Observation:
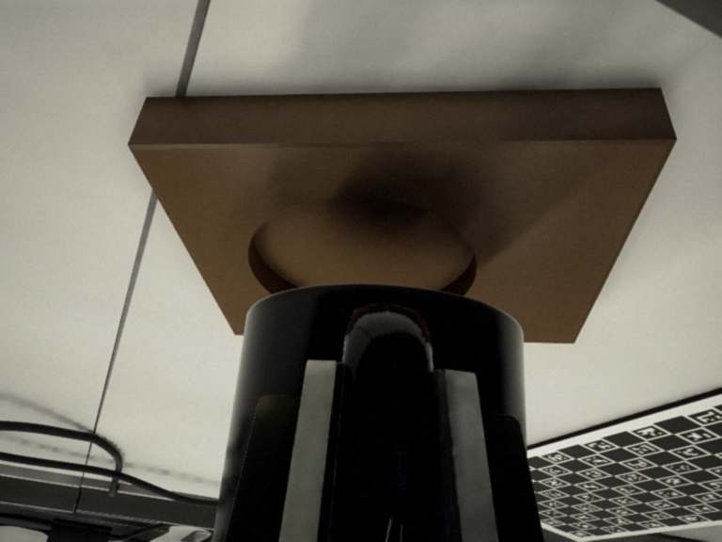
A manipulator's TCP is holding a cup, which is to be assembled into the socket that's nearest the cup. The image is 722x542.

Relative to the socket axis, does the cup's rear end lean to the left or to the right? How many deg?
0°
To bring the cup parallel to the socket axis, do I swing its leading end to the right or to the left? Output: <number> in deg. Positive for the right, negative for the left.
0
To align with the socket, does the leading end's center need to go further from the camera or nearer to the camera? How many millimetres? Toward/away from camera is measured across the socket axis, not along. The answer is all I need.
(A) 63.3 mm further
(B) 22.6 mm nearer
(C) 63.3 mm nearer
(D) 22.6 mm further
D
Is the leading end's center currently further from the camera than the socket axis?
No
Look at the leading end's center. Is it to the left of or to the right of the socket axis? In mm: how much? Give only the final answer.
8.5 mm right
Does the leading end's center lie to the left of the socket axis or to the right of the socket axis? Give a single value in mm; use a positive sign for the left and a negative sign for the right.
-8.5
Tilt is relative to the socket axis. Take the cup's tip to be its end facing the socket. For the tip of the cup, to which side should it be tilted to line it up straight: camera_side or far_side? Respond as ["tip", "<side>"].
["tip", "far_side"]
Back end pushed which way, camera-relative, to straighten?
Toward the camera.
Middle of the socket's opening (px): x=361, y=270
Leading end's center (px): x=383, y=328
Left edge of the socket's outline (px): x=249, y=263
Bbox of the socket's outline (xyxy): [248, 196, 476, 324]
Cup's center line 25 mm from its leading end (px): x=378, y=412
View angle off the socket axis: 57°
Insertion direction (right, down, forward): [0.07, -0.84, 0.54]
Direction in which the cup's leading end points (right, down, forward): [0.07, -0.93, 0.36]
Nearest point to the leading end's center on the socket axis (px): x=354, y=357
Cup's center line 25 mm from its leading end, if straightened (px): x=379, y=407
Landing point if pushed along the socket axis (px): x=388, y=236
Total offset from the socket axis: 24.1 mm
